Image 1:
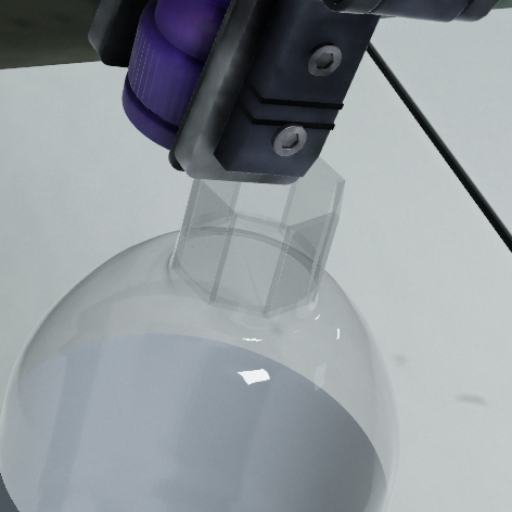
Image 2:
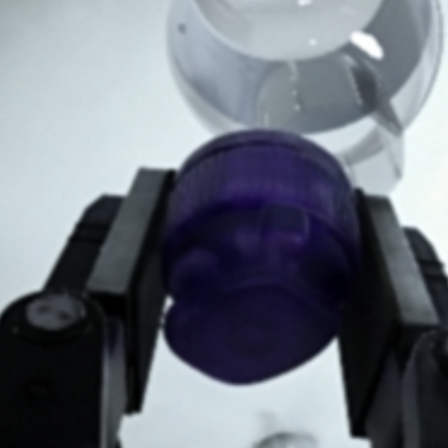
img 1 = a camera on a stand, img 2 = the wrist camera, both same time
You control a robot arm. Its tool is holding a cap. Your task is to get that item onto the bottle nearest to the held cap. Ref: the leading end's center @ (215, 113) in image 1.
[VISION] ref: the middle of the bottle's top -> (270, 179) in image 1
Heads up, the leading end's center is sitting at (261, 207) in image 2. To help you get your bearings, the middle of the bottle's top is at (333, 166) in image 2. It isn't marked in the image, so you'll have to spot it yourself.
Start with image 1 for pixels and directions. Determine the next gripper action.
Swing the cap's rear end 3° closer to the camera, pivoting on its leading end. Move the cap 11.7 mm right and 7.0 mm closer to the camera. Then guide it straight on.
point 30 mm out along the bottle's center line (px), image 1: (309, 33)
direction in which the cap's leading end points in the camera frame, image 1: [-0.18, 0.80, 0.58]
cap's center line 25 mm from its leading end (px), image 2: (256, 321)
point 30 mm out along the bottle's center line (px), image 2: (360, 295)
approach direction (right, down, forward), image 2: [-0.04, -0.65, 0.76]
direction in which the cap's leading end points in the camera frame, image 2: [0.03, -0.64, 0.77]
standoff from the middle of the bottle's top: 5.4 mm
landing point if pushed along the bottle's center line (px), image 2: (261, 188)
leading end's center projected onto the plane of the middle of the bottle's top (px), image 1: (209, 138)
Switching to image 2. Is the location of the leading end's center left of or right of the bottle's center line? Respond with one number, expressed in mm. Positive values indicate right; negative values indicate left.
-13.3
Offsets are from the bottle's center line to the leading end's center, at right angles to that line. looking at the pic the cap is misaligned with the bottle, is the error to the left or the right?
to the left
